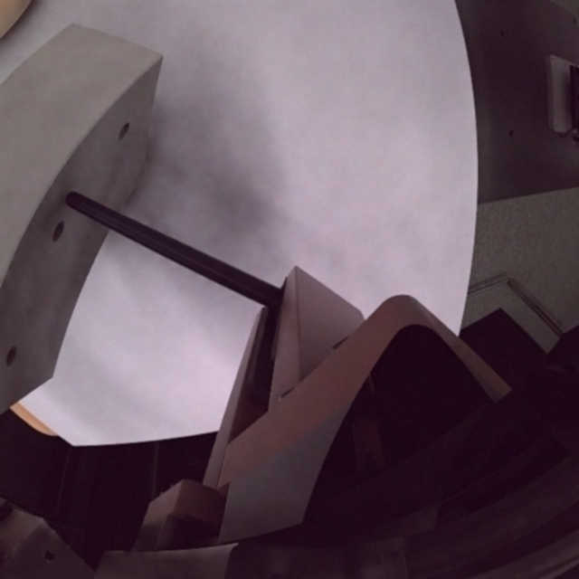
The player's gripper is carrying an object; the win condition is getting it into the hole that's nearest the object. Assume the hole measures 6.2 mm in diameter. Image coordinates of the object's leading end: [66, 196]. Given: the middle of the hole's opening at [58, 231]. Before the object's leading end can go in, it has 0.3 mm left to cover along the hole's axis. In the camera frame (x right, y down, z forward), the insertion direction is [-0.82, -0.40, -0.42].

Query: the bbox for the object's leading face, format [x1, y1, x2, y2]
[62, 189, 71, 203]

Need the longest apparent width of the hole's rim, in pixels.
23 px

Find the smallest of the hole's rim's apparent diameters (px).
8 px

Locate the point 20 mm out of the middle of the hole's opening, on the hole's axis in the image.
[118, 261]

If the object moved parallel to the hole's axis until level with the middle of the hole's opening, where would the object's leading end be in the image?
[65, 195]

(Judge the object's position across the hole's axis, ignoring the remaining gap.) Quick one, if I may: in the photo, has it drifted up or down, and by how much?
Up, 9 mm

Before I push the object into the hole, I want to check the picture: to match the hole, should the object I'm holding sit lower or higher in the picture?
lower

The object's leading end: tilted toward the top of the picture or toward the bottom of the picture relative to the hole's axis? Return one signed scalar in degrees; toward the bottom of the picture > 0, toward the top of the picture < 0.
0

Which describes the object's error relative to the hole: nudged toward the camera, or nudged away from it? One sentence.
It's nudged toward the camera.

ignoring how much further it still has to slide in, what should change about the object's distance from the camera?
make it farther

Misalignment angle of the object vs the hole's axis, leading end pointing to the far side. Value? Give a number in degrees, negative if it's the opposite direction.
-4
